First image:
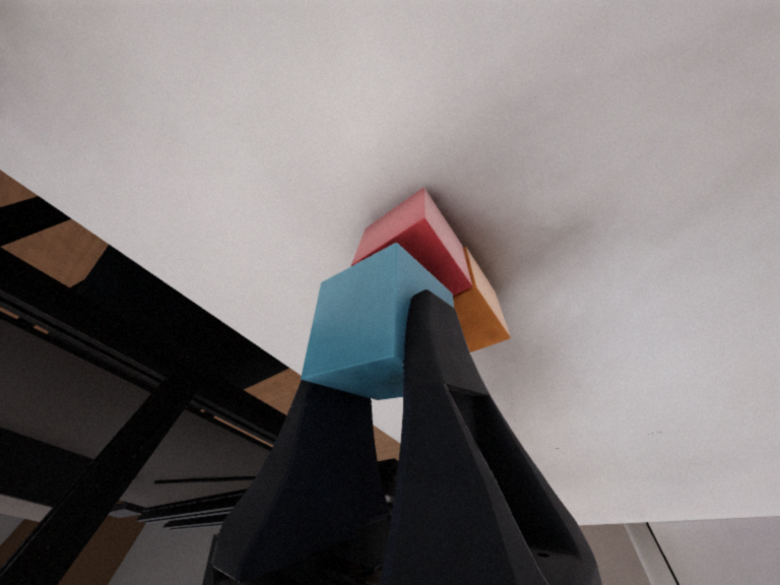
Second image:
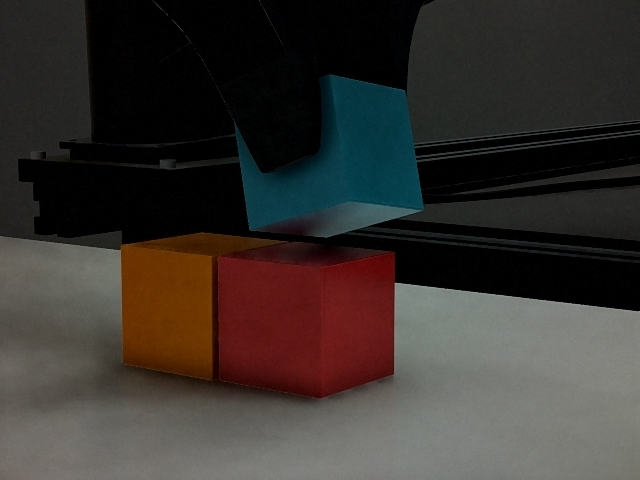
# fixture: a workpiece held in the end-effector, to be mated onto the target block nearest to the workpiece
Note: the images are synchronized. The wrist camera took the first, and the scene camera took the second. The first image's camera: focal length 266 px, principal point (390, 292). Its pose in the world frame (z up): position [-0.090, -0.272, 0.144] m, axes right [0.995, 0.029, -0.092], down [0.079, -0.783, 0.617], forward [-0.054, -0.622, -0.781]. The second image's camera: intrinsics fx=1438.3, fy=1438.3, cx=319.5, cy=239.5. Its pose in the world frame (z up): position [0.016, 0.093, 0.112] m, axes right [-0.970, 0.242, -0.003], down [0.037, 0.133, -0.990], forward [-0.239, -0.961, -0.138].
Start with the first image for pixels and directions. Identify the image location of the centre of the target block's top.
(411, 276)
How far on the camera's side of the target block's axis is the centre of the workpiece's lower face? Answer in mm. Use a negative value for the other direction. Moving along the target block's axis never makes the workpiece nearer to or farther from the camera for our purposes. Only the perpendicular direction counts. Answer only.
0.3
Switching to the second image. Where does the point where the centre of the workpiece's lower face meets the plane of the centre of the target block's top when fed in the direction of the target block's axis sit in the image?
(337, 252)
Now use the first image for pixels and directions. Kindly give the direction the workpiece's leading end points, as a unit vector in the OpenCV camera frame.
[0.04, -0.85, 0.53]
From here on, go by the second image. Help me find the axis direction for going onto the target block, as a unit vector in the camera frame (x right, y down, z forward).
[0.00, 0.99, 0.14]
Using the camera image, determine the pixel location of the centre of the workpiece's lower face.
(337, 220)
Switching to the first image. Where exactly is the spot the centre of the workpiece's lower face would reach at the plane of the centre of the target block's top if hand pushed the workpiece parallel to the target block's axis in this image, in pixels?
(390, 274)
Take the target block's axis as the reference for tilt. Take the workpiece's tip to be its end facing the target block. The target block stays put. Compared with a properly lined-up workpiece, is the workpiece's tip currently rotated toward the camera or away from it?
The tip is rotated 19° toward the camera.
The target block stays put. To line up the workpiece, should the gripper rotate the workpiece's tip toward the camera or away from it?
Rotate the tip 19° away from the camera.
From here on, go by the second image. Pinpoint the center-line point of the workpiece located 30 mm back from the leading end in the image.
(323, 128)
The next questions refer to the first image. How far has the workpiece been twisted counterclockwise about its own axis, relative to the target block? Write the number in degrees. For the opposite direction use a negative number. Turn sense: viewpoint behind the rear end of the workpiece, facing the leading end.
0
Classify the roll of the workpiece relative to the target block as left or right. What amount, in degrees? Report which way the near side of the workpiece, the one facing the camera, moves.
0°
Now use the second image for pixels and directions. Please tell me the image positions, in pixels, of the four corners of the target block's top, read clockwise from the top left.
(216, 255), (295, 240), (397, 251), (320, 267)
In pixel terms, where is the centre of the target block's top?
(307, 253)
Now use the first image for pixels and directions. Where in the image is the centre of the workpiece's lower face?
(388, 287)
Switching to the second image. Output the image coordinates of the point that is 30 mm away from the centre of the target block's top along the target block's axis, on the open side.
(306, 157)
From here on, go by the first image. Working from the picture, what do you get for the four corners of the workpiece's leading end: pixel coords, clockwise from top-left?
(320, 281), (396, 241), (453, 293), (382, 317)
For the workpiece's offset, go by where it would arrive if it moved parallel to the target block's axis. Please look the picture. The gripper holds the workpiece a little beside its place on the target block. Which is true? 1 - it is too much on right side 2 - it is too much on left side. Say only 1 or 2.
2
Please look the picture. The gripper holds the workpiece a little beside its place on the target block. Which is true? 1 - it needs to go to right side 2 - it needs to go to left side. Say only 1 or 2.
1
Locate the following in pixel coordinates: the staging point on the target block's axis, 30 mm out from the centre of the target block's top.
(409, 323)
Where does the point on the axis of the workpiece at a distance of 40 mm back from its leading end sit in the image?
(383, 384)
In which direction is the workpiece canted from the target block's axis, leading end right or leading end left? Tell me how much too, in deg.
left, 4°
